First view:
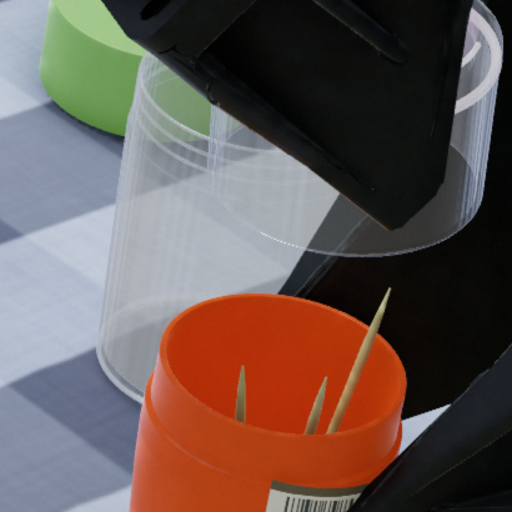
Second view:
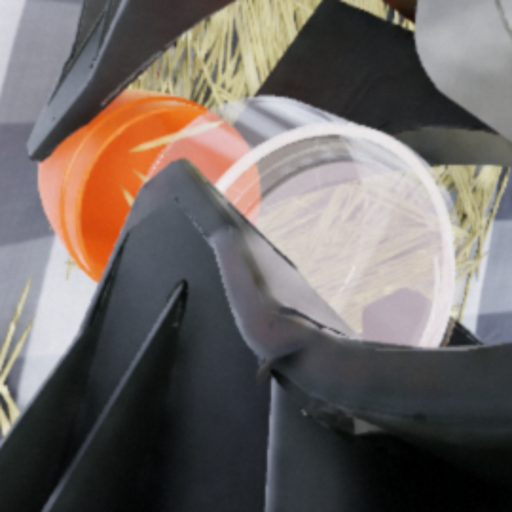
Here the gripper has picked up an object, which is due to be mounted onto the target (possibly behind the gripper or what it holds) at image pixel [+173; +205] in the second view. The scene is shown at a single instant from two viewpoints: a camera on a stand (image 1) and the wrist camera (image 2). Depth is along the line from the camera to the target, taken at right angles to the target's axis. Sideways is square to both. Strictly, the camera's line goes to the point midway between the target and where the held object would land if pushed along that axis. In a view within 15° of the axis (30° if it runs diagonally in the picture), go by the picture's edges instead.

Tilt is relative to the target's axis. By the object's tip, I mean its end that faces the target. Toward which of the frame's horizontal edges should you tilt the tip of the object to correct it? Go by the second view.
Toward the bottom edge
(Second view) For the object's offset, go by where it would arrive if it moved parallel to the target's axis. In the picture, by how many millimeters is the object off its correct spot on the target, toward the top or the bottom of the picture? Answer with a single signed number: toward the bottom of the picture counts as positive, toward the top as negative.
-5.1 mm
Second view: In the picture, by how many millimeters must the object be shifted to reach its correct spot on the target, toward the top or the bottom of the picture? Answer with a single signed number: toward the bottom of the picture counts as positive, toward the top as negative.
+5.1 mm
